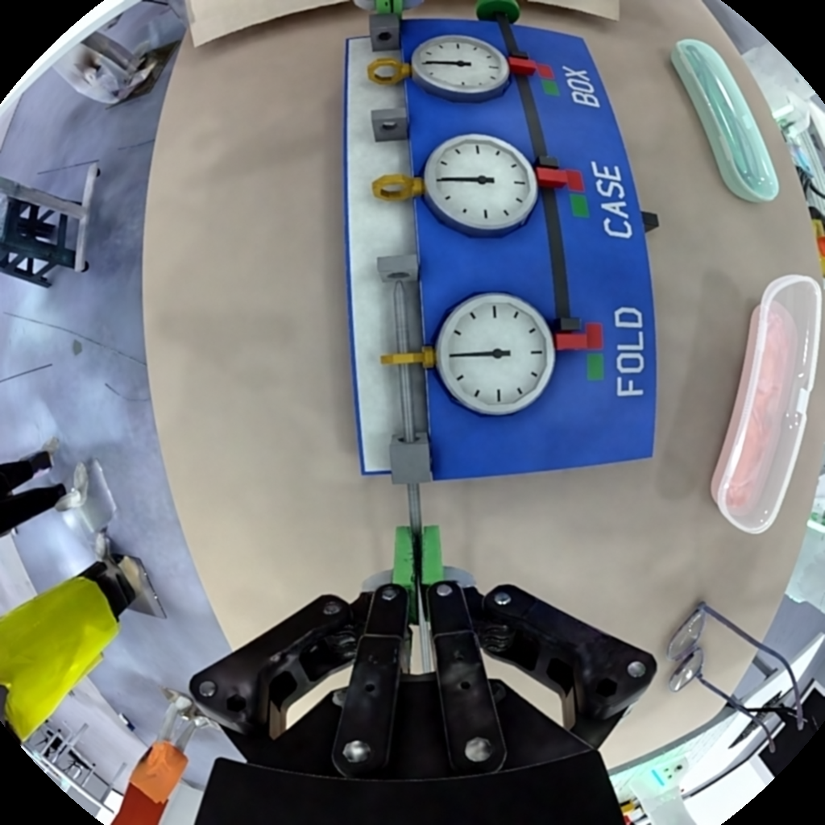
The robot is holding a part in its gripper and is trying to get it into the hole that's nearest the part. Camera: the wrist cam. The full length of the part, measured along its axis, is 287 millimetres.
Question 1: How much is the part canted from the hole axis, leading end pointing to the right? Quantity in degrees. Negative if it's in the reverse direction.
-1

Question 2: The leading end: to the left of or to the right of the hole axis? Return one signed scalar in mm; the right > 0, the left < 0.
0

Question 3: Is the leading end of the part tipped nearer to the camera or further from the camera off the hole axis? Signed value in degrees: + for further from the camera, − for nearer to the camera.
1

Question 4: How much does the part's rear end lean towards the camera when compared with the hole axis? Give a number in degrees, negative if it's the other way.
1

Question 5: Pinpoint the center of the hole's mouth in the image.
(398, 275)

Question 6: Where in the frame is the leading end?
(398, 280)

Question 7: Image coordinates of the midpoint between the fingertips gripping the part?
(417, 545)

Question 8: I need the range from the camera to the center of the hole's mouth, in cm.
14.2 cm

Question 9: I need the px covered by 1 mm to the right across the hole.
2.6

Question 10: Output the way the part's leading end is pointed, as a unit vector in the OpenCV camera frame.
[-0.07, -0.99, -0.16]

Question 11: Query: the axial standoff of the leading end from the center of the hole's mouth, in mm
3 mm

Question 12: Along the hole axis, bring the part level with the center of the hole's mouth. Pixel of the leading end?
(398, 273)
